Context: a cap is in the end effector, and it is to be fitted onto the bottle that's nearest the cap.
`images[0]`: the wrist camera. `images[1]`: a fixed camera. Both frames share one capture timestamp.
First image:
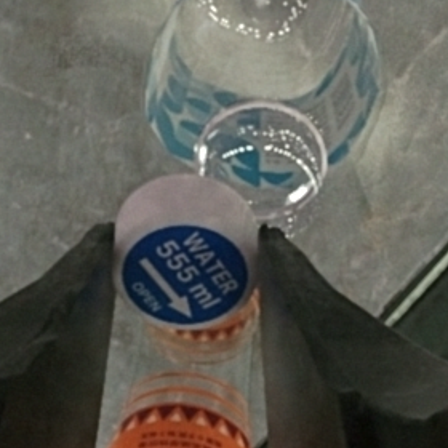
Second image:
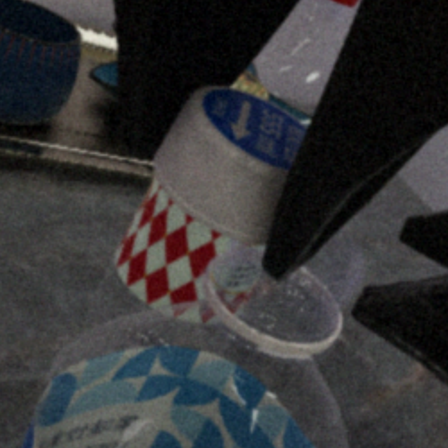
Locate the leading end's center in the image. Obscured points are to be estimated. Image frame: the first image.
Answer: [186, 234]
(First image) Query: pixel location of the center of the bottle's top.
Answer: [259, 195]
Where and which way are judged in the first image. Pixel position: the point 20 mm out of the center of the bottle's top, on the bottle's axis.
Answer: [258, 251]
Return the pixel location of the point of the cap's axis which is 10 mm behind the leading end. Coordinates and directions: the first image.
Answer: [185, 262]
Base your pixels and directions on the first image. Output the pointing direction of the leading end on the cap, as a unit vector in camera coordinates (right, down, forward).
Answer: [0.01, -0.54, 0.84]
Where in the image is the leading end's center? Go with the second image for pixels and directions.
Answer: [229, 191]
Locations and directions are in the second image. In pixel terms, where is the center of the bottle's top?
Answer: [309, 236]
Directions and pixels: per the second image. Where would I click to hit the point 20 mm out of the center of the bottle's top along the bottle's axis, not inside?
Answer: [355, 151]
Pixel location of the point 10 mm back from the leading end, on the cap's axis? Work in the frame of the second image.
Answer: [254, 149]
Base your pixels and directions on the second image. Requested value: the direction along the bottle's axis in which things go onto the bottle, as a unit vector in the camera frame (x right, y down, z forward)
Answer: [-0.47, 0.83, 0.31]
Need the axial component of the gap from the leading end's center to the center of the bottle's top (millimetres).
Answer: 2.3
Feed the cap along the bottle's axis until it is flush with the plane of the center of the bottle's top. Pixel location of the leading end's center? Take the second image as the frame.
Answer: [224, 200]
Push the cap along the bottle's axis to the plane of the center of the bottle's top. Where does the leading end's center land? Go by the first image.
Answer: [187, 228]
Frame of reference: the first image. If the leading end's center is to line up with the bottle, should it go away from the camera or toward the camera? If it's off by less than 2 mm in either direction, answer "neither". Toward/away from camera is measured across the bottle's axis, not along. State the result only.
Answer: toward
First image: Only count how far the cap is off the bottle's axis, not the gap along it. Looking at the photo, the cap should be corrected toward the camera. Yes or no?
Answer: Yes
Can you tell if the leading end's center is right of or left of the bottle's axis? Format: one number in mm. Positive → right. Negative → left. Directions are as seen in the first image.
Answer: -14.5
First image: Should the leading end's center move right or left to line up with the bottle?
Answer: right
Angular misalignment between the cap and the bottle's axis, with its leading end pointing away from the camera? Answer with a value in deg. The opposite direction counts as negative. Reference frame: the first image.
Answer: -0.3
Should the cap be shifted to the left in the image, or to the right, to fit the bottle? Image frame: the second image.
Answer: It should be shifted to the right.
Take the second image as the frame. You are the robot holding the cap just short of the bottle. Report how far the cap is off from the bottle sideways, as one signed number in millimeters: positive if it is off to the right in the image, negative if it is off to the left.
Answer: -17.5 mm
